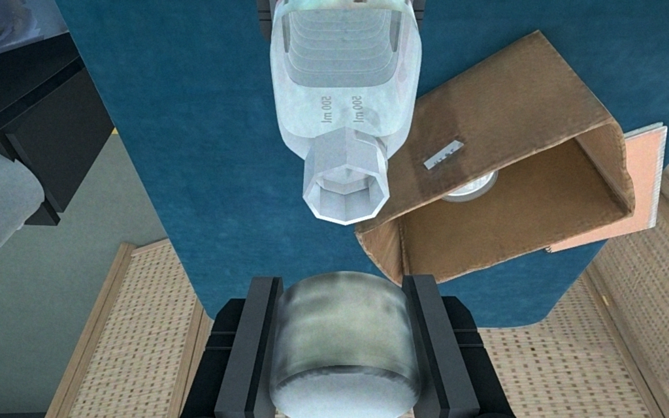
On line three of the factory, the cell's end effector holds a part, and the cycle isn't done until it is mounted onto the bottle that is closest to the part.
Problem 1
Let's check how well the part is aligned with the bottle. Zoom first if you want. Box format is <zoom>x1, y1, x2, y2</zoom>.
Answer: <zoom>90, 8, 500, 418</zoom>
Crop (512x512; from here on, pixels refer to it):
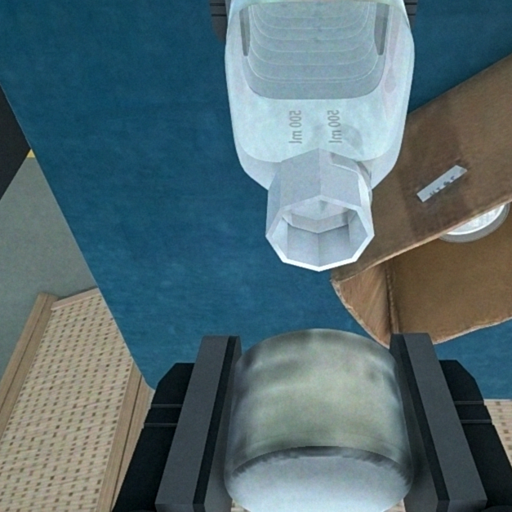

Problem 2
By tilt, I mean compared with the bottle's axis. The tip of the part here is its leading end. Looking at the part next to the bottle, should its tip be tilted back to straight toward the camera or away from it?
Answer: Its tip should be tilted back toward the camera.

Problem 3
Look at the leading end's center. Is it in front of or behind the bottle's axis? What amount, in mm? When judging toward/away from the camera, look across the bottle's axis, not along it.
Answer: behind, 1 mm

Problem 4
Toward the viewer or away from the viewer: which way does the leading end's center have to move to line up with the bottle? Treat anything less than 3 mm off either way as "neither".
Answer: neither

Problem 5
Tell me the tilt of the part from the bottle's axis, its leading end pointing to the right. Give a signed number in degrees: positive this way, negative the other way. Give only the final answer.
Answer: 0

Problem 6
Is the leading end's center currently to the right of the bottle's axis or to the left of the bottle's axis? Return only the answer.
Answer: left

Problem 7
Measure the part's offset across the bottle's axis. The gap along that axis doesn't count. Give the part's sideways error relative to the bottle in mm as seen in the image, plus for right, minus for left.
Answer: -2 mm
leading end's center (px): (315, 380)
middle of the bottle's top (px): (320, 236)
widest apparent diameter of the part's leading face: 166 px
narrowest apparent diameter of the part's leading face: 94 px
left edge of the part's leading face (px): (233, 382)
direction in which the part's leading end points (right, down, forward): [-0.01, -0.68, 0.74]
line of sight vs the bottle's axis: 46 deg
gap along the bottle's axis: 38 mm
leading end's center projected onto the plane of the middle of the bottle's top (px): (311, 240)
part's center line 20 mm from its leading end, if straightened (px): (319, 488)
